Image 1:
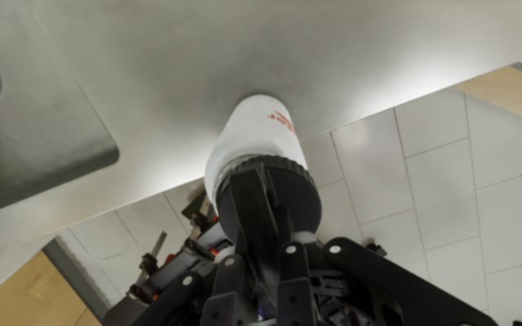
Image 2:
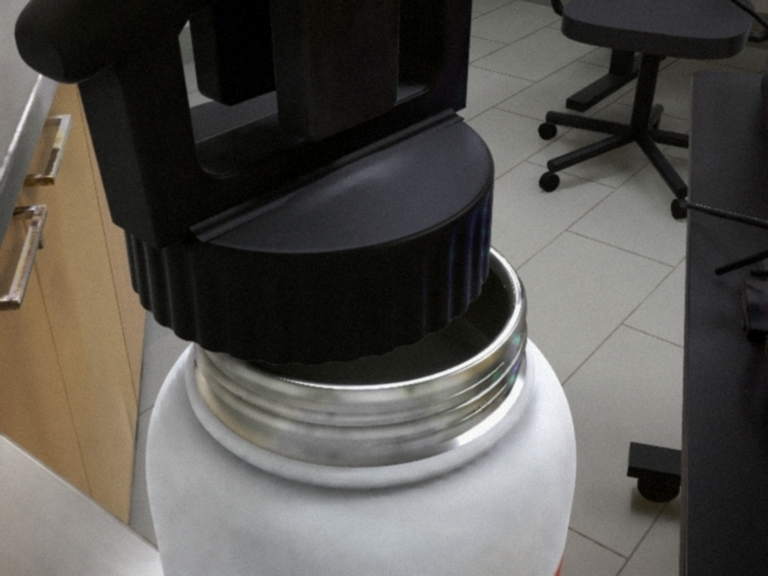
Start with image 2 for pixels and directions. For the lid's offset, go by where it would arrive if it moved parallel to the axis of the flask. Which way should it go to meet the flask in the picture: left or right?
Right
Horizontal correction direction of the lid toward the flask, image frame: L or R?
R
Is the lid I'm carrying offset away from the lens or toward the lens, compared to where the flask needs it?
It's offset away from the lens.
